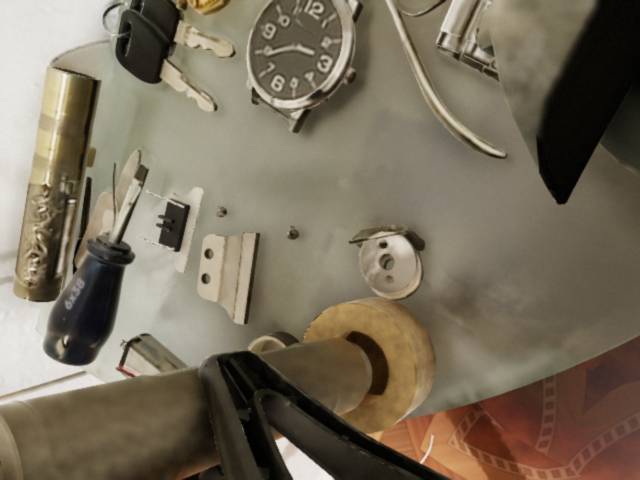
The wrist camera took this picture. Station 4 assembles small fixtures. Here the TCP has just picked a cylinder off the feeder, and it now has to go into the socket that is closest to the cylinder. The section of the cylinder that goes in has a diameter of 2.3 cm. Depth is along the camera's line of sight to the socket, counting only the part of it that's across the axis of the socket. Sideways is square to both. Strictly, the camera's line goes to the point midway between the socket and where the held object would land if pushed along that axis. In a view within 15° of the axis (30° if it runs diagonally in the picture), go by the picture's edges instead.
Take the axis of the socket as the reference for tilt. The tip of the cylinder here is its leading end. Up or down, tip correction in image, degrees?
Up 4.5°

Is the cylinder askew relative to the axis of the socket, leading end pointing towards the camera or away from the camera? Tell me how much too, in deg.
4.3 degrees towards

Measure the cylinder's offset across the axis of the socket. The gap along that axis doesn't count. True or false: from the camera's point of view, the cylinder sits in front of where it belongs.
False

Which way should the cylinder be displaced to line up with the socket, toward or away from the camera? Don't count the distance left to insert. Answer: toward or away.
toward
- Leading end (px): (347, 370)
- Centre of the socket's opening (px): (354, 368)
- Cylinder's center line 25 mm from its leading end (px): (298, 385)
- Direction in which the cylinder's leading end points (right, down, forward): [0.59, 0.02, 0.81]
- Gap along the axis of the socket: 1 mm
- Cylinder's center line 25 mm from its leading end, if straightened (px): (305, 390)
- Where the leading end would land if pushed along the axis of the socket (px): (349, 370)
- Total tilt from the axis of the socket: 6.2 degrees
